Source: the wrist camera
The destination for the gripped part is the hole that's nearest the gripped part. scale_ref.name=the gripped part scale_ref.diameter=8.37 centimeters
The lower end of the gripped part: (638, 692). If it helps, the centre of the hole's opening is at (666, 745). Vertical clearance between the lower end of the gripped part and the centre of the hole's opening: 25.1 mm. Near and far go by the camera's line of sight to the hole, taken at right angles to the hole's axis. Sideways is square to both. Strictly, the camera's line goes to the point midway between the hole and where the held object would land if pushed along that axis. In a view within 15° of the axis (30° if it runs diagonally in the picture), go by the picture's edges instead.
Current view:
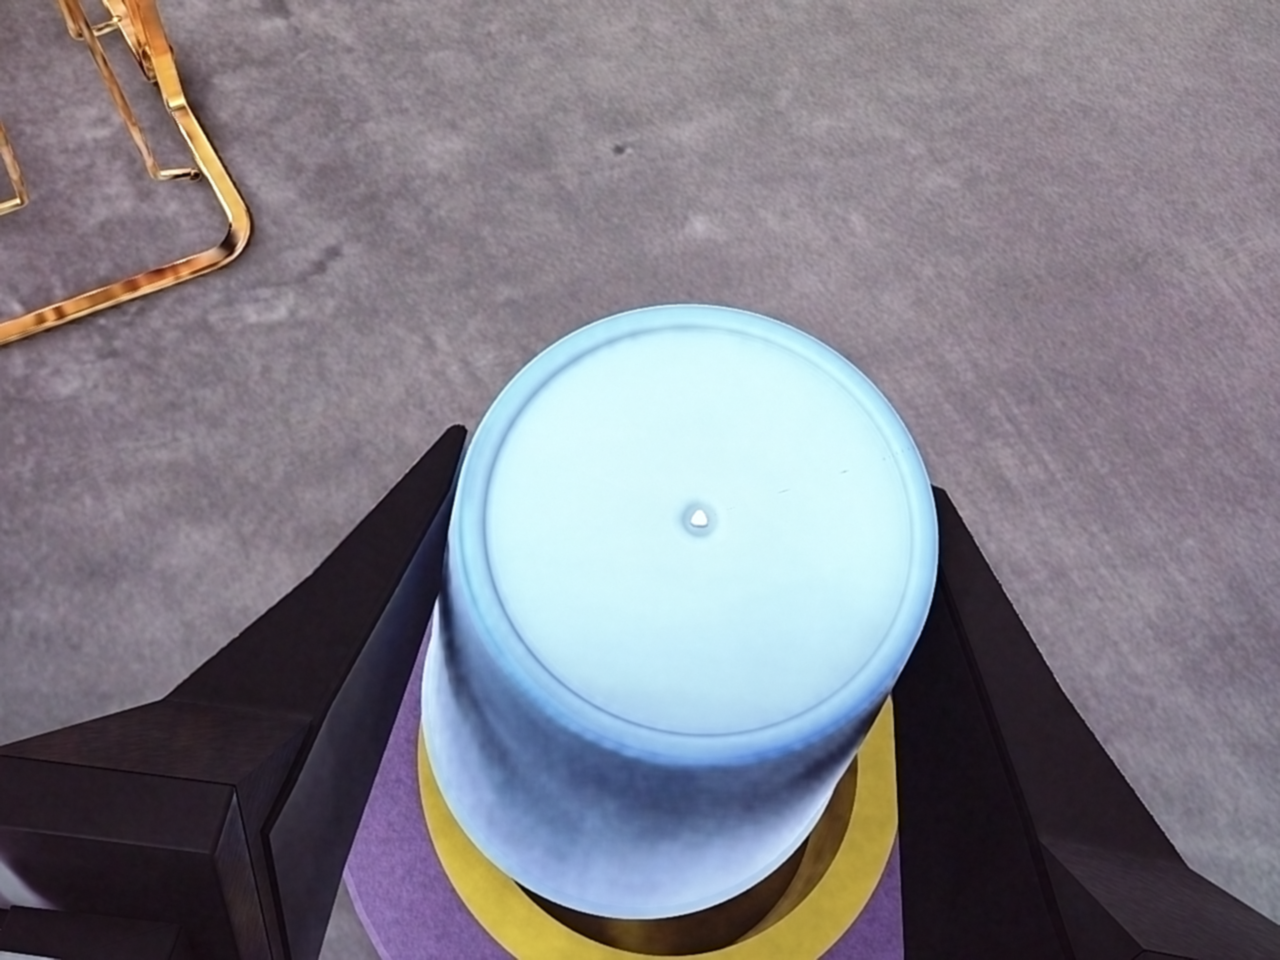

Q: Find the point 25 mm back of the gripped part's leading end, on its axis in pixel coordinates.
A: (647, 666)

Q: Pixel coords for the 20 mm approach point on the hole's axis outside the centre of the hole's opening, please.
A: (681, 723)

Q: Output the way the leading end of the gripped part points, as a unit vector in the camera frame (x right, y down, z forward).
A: [-0.07, 0.35, 0.93]

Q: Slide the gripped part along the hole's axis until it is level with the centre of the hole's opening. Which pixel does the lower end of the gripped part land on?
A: (622, 723)

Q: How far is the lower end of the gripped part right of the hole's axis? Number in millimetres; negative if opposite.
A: -10.4

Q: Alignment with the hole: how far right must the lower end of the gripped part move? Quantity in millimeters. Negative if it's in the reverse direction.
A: 10.4

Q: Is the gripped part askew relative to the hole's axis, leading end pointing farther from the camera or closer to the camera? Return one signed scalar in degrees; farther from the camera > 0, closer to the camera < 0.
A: 6

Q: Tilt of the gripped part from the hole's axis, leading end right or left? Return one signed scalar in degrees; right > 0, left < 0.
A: 1
